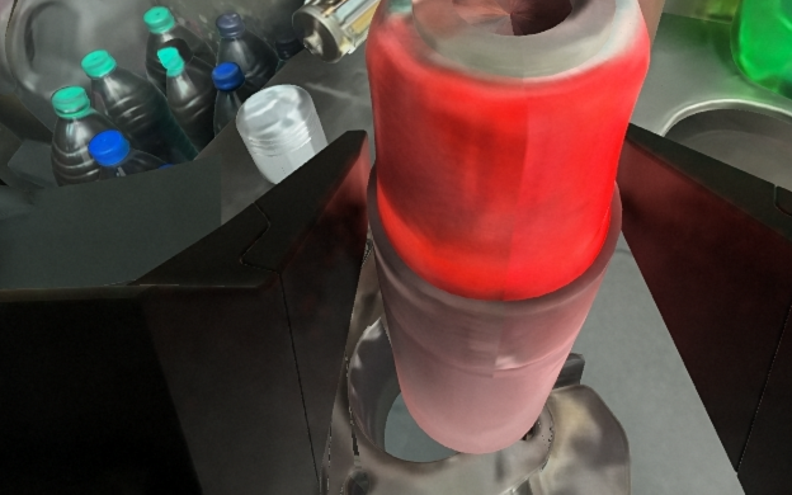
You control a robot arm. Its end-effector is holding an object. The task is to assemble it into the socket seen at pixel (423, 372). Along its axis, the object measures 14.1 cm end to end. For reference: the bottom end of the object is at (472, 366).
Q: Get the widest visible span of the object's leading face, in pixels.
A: 161 px
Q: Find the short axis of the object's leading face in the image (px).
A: 147 px
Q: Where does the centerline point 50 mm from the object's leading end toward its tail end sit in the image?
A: (479, 296)
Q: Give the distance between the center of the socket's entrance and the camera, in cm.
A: 19.6 cm
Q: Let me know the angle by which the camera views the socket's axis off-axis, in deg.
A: 19°
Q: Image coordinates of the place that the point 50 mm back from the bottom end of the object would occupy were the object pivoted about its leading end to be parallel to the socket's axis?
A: (462, 293)
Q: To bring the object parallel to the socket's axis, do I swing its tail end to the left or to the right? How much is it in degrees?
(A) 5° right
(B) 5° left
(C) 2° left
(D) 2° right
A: B
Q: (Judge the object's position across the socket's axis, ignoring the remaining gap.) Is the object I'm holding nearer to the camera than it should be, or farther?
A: It's nearer than it should be.
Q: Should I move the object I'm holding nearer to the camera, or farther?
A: I should move it farther.
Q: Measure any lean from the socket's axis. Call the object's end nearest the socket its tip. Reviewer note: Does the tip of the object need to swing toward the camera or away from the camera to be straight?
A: The tip needs to swing 2° toward the camera.
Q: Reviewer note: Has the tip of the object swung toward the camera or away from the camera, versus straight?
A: The tip has swung 2° away from the camera.
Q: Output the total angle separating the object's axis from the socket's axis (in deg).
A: 5°
